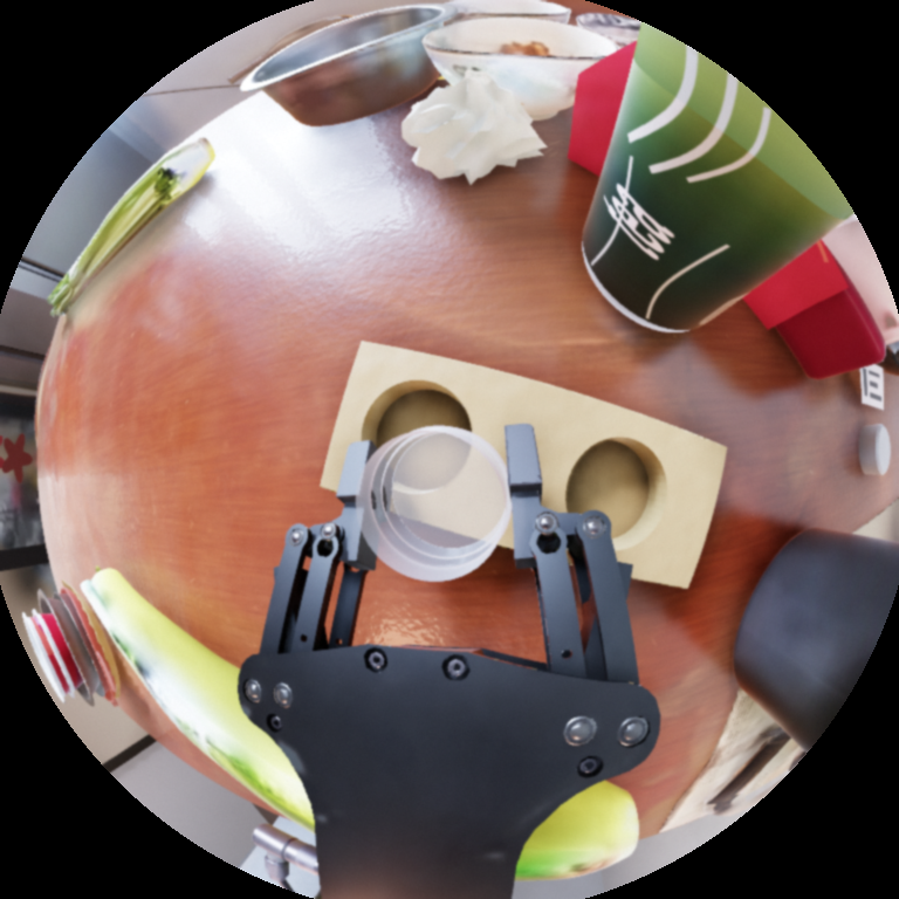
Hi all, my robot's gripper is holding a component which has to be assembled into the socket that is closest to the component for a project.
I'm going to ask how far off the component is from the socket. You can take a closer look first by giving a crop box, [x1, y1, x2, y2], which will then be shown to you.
[270, 270, 670, 670]
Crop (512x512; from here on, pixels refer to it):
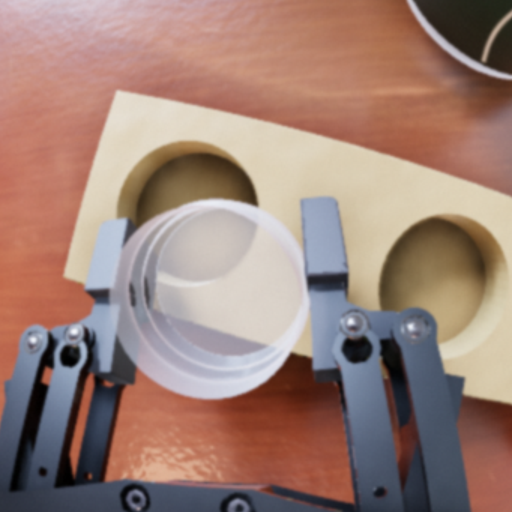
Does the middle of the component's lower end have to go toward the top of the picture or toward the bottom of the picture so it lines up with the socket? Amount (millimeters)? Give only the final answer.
17 mm up
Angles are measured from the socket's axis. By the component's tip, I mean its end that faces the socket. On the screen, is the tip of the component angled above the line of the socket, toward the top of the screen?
Yes
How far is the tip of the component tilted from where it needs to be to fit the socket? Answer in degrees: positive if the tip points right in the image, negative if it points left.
+3°
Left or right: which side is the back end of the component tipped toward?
Left
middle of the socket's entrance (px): (184, 212)
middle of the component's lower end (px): (228, 283)
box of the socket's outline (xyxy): [116, 140, 258, 286]
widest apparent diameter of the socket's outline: 147 px
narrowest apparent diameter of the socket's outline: 141 px
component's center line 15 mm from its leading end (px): (212, 296)
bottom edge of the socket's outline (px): (184, 287)
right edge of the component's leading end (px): (305, 285)
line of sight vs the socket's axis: 15 deg
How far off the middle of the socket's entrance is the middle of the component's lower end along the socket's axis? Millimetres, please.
Can't tell exactly from nearly end-on: roughly 4 to 15 mm. A side view would settle it.
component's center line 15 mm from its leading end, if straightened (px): (216, 291)
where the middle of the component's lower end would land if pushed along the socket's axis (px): (234, 279)
